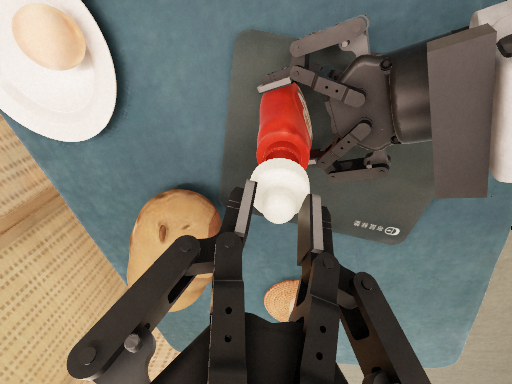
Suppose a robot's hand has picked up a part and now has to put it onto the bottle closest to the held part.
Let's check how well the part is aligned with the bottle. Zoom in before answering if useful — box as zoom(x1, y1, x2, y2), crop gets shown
zoom(220, 120, 330, 230)
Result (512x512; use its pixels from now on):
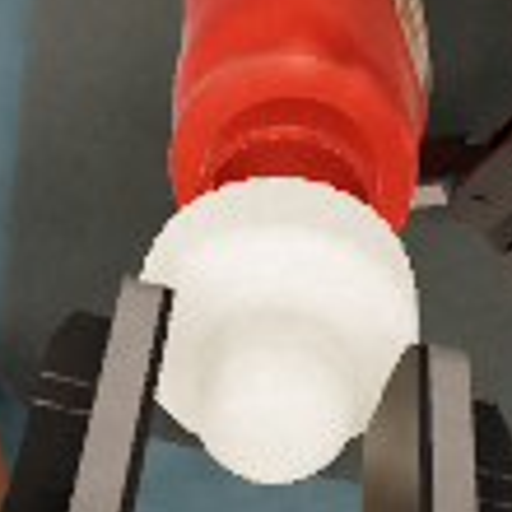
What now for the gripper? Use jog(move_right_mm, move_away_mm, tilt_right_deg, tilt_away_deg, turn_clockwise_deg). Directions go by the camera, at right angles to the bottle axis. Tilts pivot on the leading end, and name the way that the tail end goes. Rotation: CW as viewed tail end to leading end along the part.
jog(-0.1, 0.0, -3, -2, 0)
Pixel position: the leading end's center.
[276, 297]
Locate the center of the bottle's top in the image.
[286, 212]
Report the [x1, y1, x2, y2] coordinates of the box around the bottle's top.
[193, 125, 380, 292]
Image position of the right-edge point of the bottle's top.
[380, 223]
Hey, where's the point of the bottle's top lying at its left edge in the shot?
[193, 202]
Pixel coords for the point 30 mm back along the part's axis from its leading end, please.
[272, 432]
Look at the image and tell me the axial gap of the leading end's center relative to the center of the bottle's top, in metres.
0.0266 m
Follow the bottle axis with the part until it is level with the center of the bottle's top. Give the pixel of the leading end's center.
[286, 212]
